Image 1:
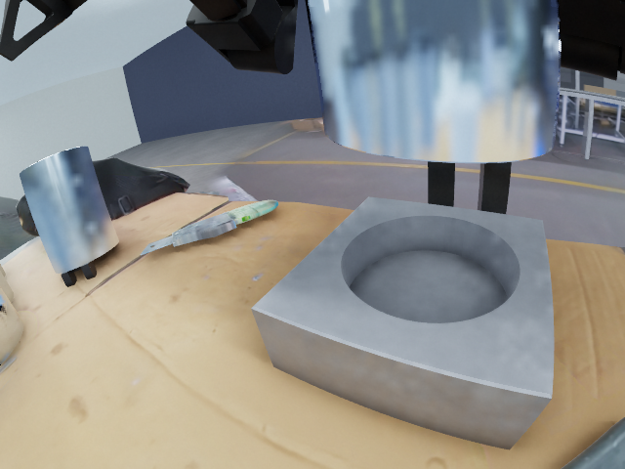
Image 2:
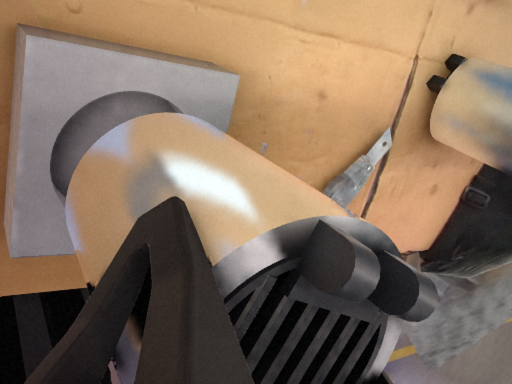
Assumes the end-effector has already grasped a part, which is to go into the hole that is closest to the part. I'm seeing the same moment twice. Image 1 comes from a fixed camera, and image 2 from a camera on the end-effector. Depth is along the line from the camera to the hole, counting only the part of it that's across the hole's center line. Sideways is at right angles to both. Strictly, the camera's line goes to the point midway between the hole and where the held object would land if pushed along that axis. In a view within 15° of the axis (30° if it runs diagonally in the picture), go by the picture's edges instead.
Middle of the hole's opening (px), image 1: (431, 256)
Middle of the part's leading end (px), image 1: (439, 123)
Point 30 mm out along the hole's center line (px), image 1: (433, 195)
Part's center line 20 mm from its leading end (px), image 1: (438, 68)
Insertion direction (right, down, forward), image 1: [0.15, 0.87, 0.47]
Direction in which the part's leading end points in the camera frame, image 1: [0.14, 0.83, 0.53]
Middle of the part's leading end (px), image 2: (163, 202)
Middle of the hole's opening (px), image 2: (130, 164)
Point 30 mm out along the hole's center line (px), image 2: (147, 186)
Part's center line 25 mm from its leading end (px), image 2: (182, 225)
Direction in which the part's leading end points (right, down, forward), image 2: [-0.48, -0.37, 0.80]
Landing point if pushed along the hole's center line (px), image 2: (125, 155)
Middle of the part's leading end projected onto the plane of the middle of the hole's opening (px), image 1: (436, 264)
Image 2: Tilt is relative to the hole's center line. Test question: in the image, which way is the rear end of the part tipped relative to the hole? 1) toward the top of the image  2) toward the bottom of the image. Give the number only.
1
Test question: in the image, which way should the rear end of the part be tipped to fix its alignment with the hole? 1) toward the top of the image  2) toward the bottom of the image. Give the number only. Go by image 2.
2
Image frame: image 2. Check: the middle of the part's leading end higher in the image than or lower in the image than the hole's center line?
Higher
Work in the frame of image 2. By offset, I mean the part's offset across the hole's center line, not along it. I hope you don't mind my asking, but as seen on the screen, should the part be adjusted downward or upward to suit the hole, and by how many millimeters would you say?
Downward, 6.2 mm
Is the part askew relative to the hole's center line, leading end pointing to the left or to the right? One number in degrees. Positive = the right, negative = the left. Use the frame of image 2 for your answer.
2
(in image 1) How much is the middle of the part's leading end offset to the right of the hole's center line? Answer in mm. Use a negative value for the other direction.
2.7
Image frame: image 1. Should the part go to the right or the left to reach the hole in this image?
The left
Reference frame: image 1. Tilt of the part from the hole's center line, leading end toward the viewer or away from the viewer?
Away
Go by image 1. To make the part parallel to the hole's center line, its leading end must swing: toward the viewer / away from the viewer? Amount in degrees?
Toward, 3°
